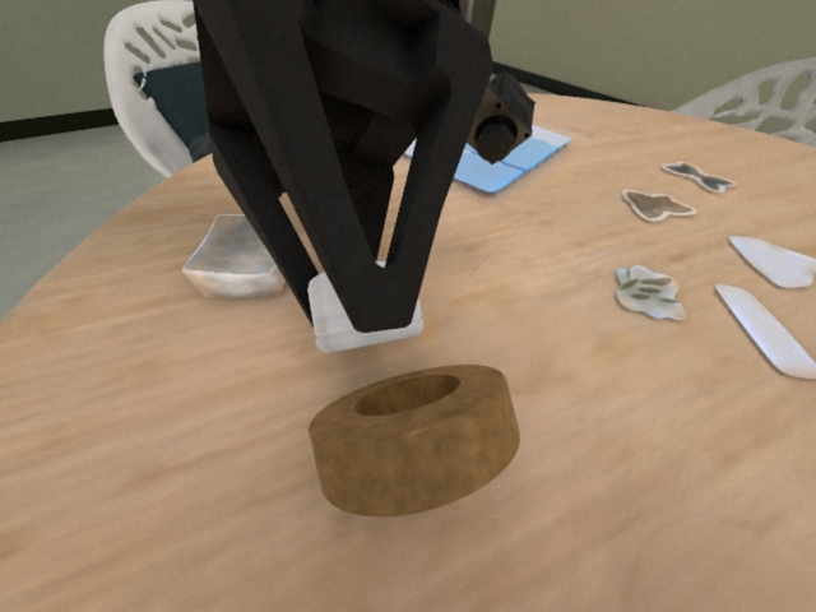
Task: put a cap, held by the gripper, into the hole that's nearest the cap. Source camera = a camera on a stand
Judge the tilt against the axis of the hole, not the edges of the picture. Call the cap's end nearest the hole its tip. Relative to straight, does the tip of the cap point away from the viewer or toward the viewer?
toward

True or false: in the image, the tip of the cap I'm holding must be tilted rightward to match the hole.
True

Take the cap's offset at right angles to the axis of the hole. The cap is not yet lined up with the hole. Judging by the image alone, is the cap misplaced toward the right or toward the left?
Toward the left

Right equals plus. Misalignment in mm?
-7 mm

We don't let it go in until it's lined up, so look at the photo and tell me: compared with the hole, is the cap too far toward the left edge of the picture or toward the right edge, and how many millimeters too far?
Toward the left edge, 7 mm

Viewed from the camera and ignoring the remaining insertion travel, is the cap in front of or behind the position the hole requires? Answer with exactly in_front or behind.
in_front

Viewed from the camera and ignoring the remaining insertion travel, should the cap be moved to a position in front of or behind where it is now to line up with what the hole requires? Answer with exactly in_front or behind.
behind
